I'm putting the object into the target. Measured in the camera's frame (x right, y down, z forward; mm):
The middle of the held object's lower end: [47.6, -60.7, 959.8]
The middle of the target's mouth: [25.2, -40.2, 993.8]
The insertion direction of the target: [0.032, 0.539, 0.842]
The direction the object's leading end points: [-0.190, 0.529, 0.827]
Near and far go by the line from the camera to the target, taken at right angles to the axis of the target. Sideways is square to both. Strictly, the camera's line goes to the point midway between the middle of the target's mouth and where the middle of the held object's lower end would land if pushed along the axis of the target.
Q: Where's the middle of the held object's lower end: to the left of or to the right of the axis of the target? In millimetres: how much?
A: right, 24 mm
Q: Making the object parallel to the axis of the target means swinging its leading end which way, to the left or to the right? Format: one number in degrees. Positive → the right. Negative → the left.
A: 13
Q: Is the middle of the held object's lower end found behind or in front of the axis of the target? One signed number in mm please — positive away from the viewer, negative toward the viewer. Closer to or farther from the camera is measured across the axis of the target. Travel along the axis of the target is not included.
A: -1
